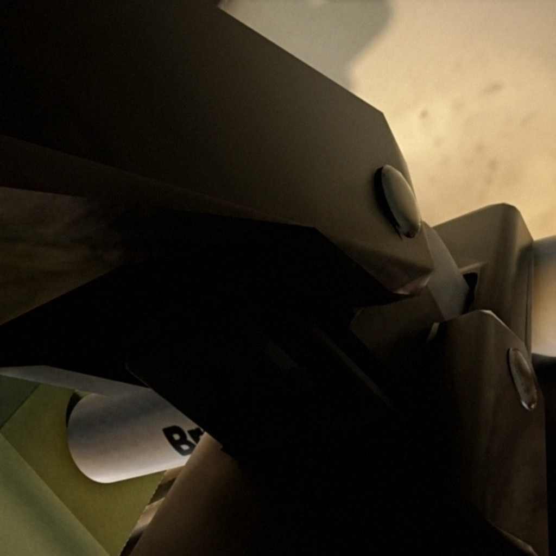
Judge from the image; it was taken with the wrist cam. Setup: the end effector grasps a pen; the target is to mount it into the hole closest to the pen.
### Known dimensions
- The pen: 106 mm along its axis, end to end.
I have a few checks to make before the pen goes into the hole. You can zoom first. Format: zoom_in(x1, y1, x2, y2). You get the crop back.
zoom_in(0, 310, 230, 540)
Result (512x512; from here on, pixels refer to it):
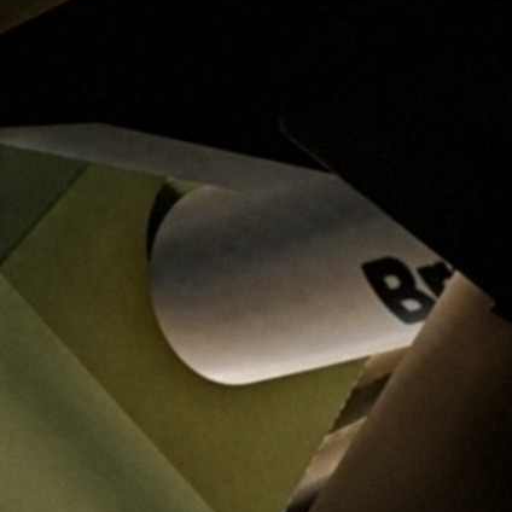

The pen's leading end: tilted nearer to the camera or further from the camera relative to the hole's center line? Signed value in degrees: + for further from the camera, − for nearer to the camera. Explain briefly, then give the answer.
Leading end at x=231, y=282
10 mm back along its center line: x=308, y=258
If it were straight, that would be at x=310, y=258
The difference has a component of 1.9 px nearer to the camera
At about 8.27 px/mm, that's 1.9 / 8.27 = 0.2 mm
Its tail end leans asin(0.2 / 10) = 1° that way, so its leading end points further from the camera
Answer: +1

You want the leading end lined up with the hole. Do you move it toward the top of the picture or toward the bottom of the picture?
Up

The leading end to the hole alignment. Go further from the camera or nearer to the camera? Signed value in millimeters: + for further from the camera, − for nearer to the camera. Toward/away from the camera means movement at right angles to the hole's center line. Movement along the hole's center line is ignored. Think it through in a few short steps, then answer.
Leading end at x=231, y=282, hole at x=226, y=252
Gap along the axis ≈ 8.3 mm
Pushed straight in, it lands at x=170, y=300
Its miss has a component of 66.7 px nearer to the camera
Scale that way ≈ 8.21 px/mm
Offset = 66.7 / 8.21 = 8.1 mm
Answer: +8.1
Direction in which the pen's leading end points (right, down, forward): [-0.80, 0.33, 0.50]
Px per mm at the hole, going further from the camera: 7.8
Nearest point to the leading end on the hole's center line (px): x=286, y=233
